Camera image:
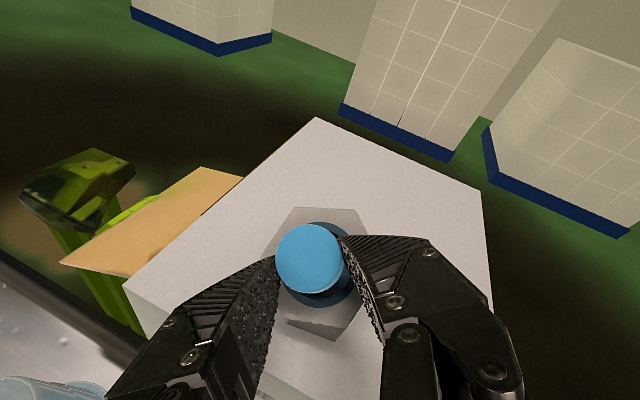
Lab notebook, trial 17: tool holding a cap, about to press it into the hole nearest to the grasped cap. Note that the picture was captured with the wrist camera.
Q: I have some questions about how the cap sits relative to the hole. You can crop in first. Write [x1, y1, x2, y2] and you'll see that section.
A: [260, 180, 390, 310]
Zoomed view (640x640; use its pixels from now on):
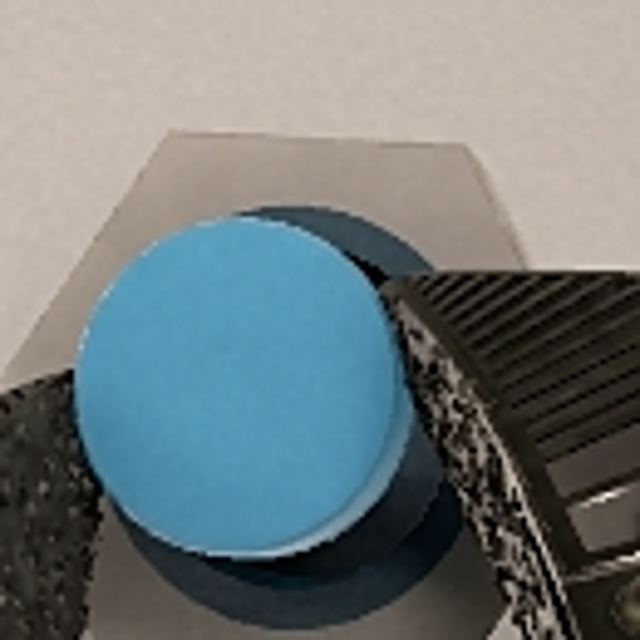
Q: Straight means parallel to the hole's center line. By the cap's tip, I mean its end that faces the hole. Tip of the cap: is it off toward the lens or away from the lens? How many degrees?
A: Away from the lens, 8°
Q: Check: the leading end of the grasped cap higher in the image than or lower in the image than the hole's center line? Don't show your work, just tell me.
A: Higher
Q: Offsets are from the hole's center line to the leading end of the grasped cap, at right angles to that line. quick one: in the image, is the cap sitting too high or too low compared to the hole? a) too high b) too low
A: a
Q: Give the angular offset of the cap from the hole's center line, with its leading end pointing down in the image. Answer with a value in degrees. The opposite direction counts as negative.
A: 4
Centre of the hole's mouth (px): x=285, y=410
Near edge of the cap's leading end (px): x=414, y=393
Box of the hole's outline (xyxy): [128, 242, 452, 589]
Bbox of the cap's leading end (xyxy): [106, 240, 413, 556]
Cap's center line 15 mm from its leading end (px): x=234, y=380
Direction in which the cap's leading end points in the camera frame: [0.12, 0.29, 0.95]
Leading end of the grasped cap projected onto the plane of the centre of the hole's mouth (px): x=283, y=393
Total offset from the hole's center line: 1.9 mm
